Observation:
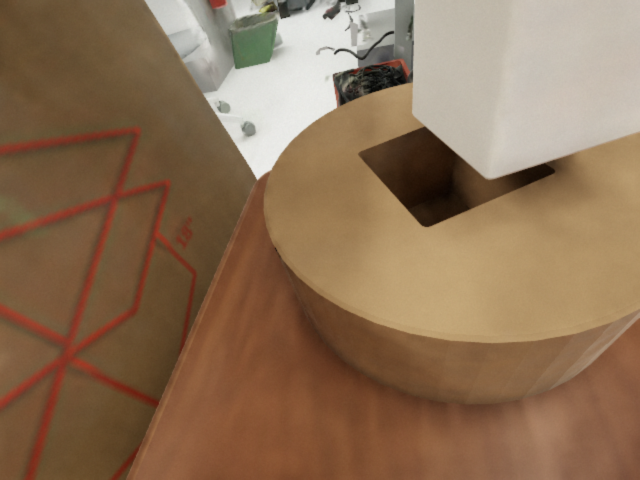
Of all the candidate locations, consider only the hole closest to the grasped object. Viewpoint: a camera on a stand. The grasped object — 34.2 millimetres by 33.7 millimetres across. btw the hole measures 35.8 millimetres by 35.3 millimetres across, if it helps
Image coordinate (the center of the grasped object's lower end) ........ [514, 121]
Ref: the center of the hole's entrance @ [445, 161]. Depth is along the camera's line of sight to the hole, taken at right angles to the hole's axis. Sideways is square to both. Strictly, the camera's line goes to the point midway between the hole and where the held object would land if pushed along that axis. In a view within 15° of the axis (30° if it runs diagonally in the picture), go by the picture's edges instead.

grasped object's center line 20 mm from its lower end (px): [533, 16]
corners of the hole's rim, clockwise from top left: [356, 153], [460, 112], [558, 171], [424, 228]
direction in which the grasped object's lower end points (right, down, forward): [0.22, 0.71, 0.67]
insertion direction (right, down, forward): [0.19, 0.66, 0.73]
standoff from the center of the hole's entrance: 12.0 mm
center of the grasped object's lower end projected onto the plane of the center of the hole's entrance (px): [502, 165]

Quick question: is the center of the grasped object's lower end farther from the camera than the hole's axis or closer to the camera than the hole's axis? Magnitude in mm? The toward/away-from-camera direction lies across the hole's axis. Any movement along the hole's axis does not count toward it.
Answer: closer, 0.2 mm

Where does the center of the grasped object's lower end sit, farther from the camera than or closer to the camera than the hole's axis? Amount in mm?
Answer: closer, 0.2 mm

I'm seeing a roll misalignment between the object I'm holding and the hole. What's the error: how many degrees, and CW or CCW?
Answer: 8° CW

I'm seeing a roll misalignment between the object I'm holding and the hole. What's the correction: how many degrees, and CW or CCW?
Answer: 8° CCW

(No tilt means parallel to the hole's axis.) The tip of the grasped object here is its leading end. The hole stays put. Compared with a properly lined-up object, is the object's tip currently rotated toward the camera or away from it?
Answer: The tip is rotated 3° toward the camera.

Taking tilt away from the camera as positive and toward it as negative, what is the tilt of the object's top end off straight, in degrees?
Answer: +3°

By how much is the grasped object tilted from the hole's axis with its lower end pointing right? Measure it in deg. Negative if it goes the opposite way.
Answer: 3

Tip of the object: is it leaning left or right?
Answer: Right.
